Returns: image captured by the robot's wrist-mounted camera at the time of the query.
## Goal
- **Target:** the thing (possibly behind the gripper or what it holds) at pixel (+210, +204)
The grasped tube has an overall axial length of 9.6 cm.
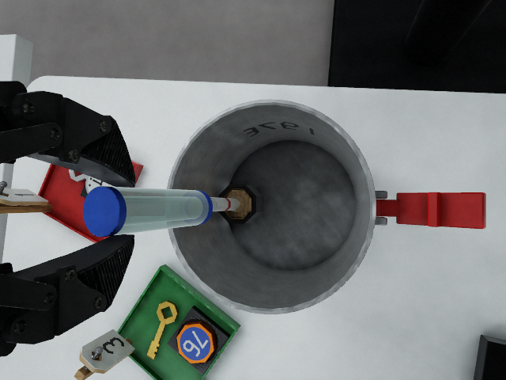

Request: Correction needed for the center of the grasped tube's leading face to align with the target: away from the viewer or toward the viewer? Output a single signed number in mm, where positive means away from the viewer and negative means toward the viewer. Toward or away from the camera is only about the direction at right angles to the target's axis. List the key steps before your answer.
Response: Leading end at [197, 207], target at [210, 204]
Gap along the axis ≈ 14.2 mm
Pushed straight on, it lands at [204, 207]
Its miss has a component of 6.5 px away from the viewer
Scale that way ≈ 1.12 px/mm
Offset = 6.5 / 1.12 = 5.8 mm
So: -5.8

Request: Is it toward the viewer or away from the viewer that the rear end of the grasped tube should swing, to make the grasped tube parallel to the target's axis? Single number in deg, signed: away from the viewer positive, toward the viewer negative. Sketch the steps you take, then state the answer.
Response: If it were straight, the grasped tube would be seen about 22° from end-on
It's seen about 33° from end-on
Its rear end leans 33 - 22 = 11° away from the viewer, so its leading end points toward the viewer
So: -11

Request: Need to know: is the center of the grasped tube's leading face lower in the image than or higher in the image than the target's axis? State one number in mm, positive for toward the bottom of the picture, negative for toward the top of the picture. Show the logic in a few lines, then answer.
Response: Leading end at [197, 207], target at [210, 204]
Gap along the axis ≈ 14.2 mm
Pushed straight on, it lands at [204, 207]
Its miss has a component of 2.8 px toward the bottom of the picture
Scale that way ≈ 1.19 px/mm
Offset = 2.8 / 1.19 = 2.4 mm
So: +2.4
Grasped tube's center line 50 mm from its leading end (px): [156, 209]
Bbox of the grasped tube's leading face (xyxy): [183, 190, 212, 225]
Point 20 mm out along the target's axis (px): [202, 204]
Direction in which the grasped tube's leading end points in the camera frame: [0.41, 0.02, 0.91]
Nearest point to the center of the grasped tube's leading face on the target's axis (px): [204, 204]
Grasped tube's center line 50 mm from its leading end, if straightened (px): [169, 208]
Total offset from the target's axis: 6.3 mm
